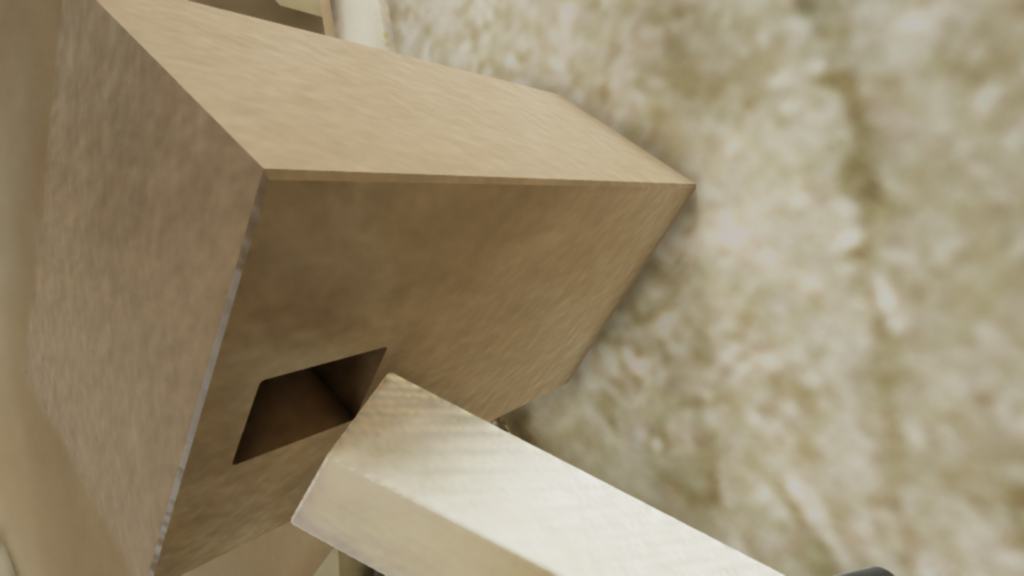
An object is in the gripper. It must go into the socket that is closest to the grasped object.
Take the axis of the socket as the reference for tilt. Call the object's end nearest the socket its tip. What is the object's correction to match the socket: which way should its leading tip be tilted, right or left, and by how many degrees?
Right, 21 degrees
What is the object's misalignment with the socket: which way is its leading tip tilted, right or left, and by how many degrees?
Left, 21 degrees
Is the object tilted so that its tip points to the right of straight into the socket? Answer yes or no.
no
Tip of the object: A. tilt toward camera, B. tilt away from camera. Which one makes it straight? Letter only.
B
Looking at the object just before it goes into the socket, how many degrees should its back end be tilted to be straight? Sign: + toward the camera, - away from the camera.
+18°
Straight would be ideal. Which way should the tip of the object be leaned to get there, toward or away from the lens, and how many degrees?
Away from the lens, 18°
